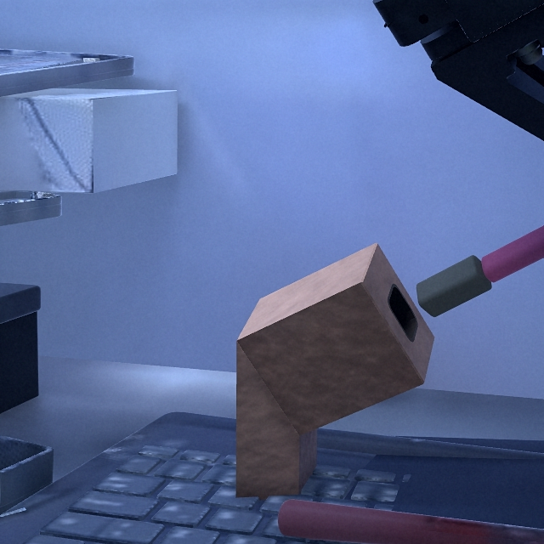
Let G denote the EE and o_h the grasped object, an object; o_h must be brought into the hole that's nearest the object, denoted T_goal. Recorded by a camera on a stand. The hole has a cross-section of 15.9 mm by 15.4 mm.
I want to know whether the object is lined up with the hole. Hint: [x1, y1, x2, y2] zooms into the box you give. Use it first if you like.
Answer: [310, 180, 510, 380]
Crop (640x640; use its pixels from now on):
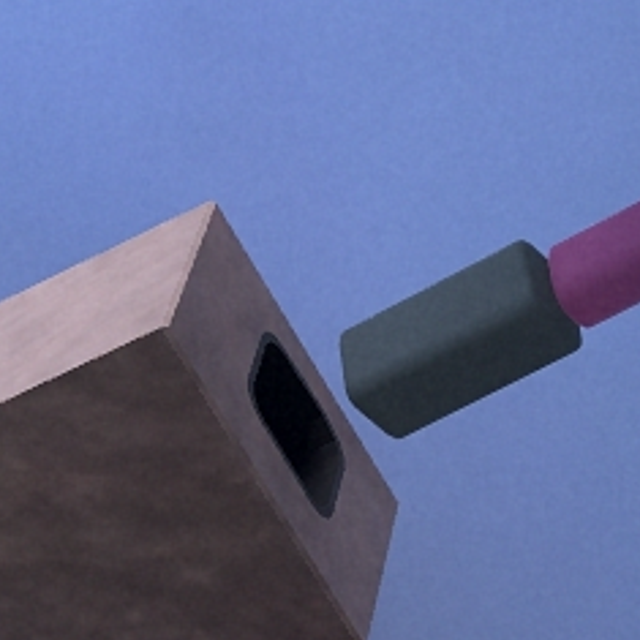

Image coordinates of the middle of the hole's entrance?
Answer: [297, 423]

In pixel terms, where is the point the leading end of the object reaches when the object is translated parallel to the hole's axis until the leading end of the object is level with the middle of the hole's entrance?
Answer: [297, 419]

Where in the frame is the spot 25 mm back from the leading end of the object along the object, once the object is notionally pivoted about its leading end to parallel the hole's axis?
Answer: [585, 289]

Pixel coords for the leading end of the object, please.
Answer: [366, 388]

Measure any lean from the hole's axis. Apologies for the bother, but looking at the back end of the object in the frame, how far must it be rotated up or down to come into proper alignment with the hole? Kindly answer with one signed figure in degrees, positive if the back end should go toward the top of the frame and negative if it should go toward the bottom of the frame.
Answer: -3°

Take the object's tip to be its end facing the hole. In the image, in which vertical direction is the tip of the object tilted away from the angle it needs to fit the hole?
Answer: Down

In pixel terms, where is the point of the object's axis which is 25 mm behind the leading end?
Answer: [574, 280]

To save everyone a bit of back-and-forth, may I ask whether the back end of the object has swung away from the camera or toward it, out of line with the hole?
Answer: Toward

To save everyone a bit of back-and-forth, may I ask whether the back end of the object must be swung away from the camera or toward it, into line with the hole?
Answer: Away

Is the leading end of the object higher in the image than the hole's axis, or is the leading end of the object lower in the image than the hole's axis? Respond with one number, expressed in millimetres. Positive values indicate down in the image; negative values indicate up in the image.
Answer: -0.4

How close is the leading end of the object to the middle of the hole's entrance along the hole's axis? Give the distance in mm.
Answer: 8.1 mm

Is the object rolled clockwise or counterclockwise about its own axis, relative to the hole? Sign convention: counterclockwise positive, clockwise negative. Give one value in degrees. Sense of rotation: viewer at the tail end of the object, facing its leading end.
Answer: +27

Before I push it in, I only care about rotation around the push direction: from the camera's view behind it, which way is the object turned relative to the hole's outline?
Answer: Counterclockwise
